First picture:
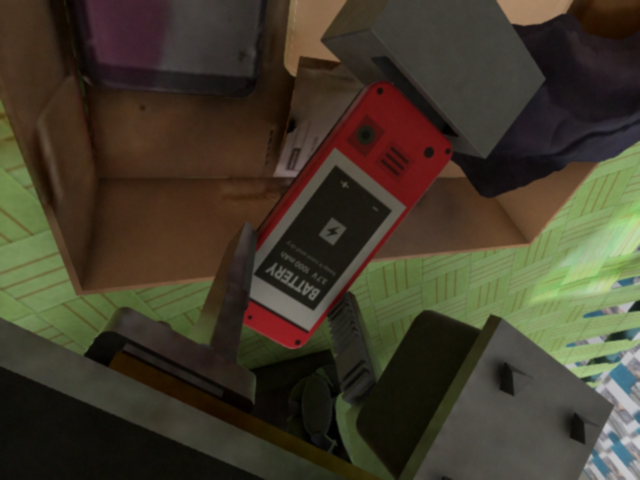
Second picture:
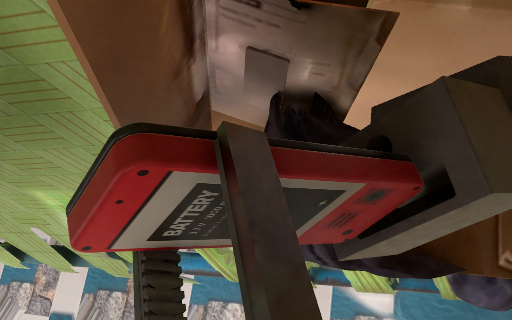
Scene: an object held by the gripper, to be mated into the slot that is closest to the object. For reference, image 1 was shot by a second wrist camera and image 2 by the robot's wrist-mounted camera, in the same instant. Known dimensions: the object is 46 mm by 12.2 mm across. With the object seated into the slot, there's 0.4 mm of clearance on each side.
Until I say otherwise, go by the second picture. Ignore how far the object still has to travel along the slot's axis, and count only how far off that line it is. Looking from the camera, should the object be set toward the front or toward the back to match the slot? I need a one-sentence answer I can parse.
It should be set toward the front.
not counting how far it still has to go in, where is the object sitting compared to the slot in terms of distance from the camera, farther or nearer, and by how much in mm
farther, 6.1 mm
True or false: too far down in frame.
False
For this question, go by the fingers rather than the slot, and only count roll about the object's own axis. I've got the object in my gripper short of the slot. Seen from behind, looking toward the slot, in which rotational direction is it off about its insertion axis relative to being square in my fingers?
Clockwise
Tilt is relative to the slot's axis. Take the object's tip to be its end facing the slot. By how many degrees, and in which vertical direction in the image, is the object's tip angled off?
2° down
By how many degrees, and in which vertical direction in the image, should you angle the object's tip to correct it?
2° up
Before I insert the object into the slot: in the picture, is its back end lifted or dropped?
Lifted
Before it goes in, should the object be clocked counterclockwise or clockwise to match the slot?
clockwise
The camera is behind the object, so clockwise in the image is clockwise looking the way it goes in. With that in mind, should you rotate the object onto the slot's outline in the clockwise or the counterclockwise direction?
Rotate it in the clockwise direction.
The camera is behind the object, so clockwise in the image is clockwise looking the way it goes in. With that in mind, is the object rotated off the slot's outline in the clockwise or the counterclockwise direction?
It's rotated off in the counterclockwise direction.
